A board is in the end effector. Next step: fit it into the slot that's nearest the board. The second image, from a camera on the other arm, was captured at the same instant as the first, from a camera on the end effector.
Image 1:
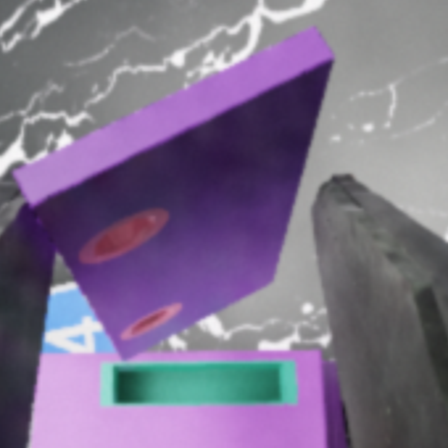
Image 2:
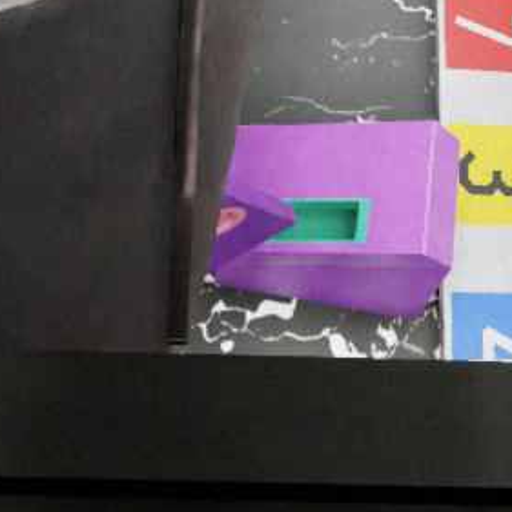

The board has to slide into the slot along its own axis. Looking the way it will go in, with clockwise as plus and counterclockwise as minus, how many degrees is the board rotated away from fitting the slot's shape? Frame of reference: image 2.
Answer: -28°
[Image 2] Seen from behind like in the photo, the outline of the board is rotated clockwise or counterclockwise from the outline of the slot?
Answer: counterclockwise
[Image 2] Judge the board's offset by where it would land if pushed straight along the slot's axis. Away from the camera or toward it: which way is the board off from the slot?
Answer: toward
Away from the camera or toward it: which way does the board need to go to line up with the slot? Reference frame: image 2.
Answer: away
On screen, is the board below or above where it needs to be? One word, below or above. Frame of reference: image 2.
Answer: below
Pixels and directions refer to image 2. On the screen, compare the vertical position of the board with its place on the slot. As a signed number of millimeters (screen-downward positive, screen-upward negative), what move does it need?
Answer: -14.3 mm
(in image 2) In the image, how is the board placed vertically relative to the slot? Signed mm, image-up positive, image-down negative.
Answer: -14.3 mm
